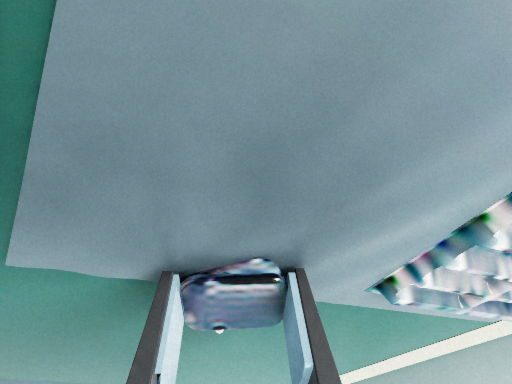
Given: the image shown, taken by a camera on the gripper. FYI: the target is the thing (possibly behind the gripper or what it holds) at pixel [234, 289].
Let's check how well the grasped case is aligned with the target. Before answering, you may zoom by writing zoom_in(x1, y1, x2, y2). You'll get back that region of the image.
zoom_in(90, 154, 320, 384)
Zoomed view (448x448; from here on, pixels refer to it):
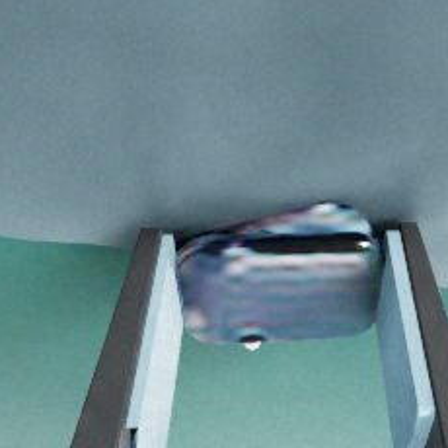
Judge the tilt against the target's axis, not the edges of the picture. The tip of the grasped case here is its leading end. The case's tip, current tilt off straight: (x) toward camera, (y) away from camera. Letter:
y
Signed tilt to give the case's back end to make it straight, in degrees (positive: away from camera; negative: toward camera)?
+11°
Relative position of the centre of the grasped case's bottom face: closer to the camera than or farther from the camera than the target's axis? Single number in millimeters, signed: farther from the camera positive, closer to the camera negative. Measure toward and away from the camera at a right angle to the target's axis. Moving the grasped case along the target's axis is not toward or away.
0.2
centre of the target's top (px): (280, 264)
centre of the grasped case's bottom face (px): (281, 282)
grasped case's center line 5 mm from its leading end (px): (281, 301)
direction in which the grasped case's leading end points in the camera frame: [-0.07, -0.59, 0.81]
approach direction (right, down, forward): [-0.07, -0.73, 0.68]
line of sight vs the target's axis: 65°
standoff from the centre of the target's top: 4.1 mm
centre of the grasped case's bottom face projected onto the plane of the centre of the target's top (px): (281, 265)
